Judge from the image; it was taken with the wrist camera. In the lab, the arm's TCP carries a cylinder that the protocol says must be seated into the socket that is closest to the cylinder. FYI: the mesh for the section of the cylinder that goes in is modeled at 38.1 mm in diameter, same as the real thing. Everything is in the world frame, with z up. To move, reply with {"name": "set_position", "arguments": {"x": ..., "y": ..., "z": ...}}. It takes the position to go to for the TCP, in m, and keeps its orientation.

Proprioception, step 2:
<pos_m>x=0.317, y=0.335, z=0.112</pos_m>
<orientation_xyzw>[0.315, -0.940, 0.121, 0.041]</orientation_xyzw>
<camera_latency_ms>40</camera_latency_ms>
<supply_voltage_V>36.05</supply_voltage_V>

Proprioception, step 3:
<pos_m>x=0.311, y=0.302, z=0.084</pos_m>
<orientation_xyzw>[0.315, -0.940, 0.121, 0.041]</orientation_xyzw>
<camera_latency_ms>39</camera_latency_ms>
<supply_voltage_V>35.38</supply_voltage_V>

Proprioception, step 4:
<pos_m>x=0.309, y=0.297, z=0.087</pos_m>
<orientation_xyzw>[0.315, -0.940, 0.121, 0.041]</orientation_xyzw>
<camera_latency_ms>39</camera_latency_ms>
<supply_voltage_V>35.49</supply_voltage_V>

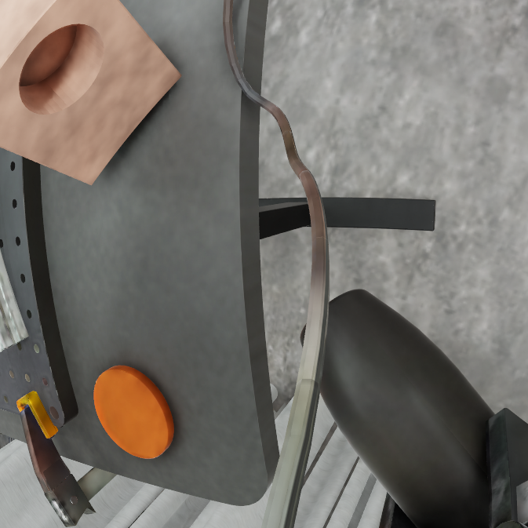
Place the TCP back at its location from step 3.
{"name": "set_position", "arguments": {"x": 0.311, "y": 0.302, "z": 0.084}}
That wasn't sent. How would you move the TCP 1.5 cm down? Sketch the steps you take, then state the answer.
Now at x=0.309, y=0.297, z=0.087
Move by x=0.000, y=0.000, z=-0.015
x: 0.309 + 0.000 = 0.309
y: 0.297 + 0.000 = 0.297
z: 0.087 - 0.015 = 0.072
So: {"name": "set_position", "arguments": {"x": 0.309, "y": 0.297, "z": 0.072}}
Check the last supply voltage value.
35.49 V
